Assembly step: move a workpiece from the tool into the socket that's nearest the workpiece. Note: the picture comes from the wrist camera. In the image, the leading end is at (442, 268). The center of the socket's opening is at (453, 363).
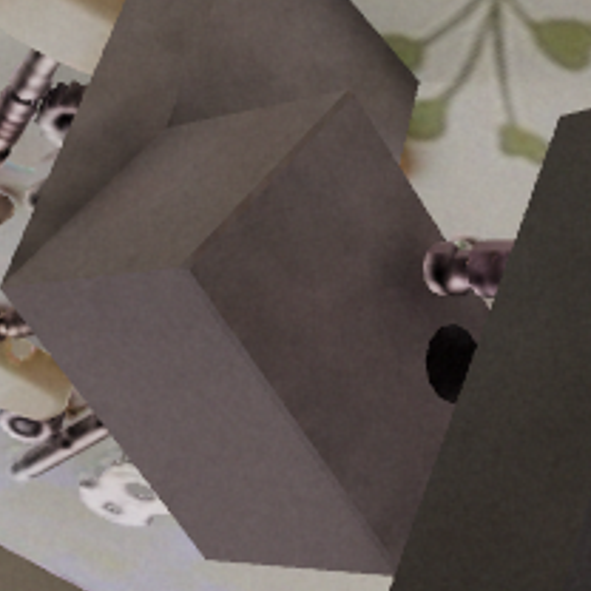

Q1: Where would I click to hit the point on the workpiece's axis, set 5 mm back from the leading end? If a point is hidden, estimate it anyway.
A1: (481, 268)
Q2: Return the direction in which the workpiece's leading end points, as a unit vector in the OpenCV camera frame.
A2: [-0.71, 0.06, 0.70]
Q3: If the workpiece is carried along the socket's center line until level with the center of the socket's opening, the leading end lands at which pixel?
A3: (435, 268)
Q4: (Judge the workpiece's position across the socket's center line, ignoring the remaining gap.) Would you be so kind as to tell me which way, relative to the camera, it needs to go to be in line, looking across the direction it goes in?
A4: Away from the camera
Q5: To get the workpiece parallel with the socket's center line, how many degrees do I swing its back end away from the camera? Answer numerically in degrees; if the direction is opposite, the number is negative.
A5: -1
